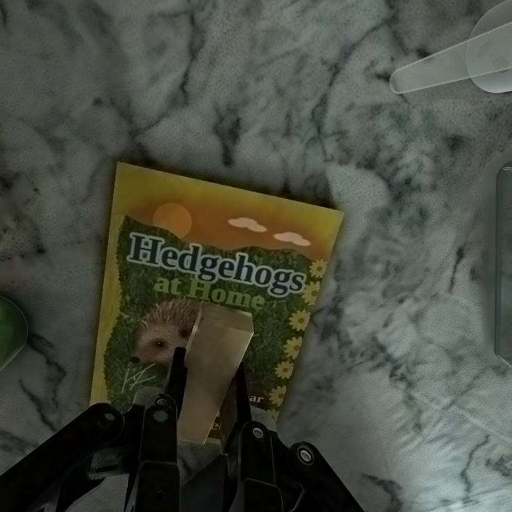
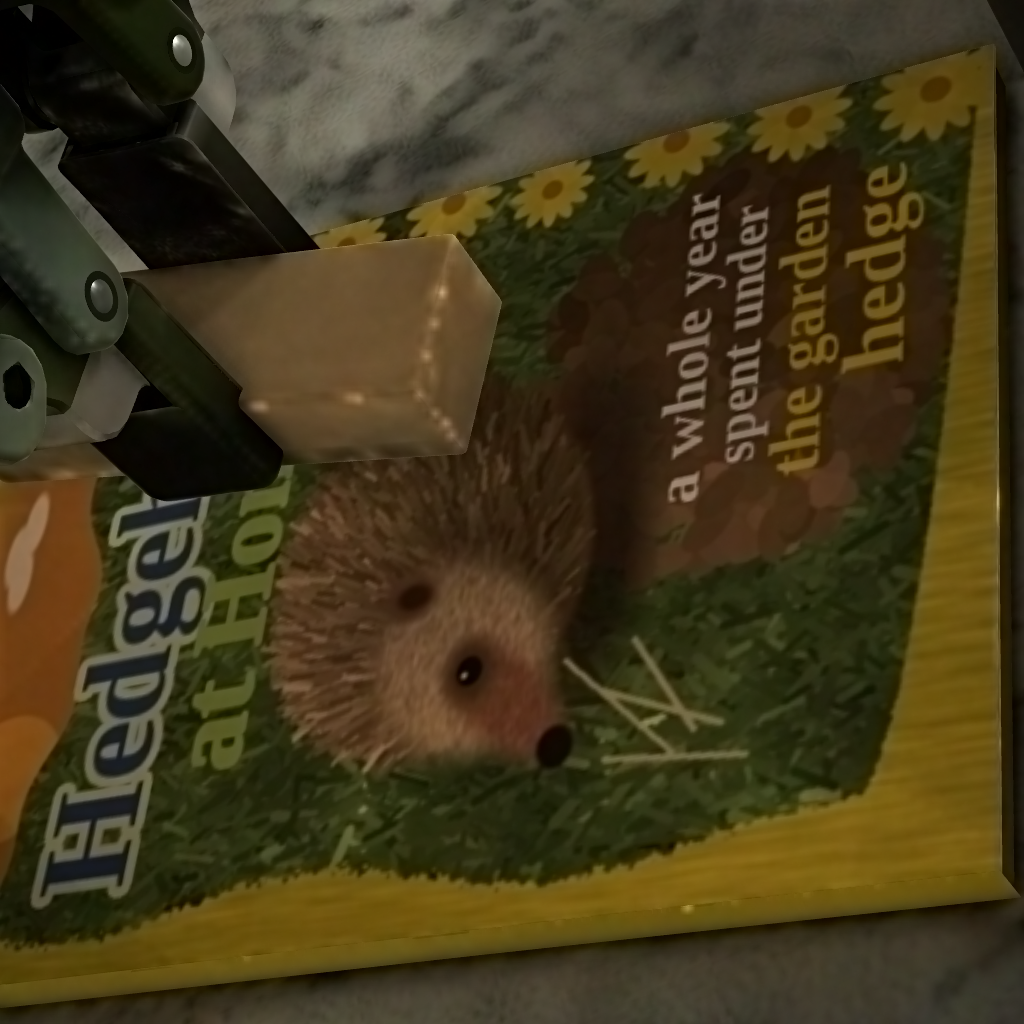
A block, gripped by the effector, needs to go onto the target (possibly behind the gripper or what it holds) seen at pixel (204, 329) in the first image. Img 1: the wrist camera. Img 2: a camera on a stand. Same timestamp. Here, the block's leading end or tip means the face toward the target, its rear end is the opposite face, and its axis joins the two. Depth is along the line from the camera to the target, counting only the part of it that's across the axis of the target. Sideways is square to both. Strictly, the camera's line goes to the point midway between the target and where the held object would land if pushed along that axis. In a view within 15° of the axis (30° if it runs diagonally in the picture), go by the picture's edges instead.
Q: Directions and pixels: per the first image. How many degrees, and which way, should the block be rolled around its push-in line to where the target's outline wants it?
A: 7° counterclockwise.
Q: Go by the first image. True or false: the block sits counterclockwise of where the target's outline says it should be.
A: False.
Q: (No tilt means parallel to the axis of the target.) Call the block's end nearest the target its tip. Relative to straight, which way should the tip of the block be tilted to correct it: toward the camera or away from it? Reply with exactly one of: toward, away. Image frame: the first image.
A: away
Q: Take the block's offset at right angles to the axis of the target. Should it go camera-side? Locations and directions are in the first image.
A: No.
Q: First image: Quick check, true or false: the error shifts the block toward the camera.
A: True
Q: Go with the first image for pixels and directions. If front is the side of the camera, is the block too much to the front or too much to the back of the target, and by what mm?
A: Too much to the front, 2.7 mm.
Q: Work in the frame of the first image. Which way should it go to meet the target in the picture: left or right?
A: Left
